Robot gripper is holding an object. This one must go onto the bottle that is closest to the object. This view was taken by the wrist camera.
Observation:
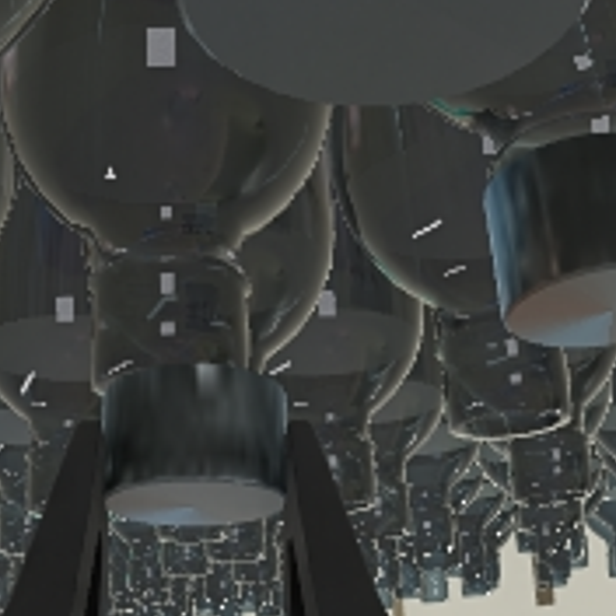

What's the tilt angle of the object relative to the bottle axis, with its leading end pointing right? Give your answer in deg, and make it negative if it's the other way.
1

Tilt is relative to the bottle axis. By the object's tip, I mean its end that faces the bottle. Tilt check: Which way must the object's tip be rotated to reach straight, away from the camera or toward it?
The tip must be rotated 4° toward the camera.

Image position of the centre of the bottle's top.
(170, 387)

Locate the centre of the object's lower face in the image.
(194, 398)

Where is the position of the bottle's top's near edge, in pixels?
(168, 362)

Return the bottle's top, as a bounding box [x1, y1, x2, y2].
[92, 362, 248, 409]

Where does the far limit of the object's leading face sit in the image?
(193, 428)

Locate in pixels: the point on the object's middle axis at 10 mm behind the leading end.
(194, 460)

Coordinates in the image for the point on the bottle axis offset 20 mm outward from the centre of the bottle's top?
(172, 514)

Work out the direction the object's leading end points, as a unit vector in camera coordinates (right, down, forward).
[0.00, -0.94, 0.33]

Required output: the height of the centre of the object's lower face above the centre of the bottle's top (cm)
0.24

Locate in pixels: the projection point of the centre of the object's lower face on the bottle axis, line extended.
(170, 402)

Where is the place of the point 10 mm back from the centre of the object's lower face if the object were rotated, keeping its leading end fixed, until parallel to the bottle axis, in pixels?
(195, 462)

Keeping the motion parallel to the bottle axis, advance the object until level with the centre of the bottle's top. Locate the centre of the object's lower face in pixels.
(194, 384)

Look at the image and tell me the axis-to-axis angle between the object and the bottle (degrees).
5
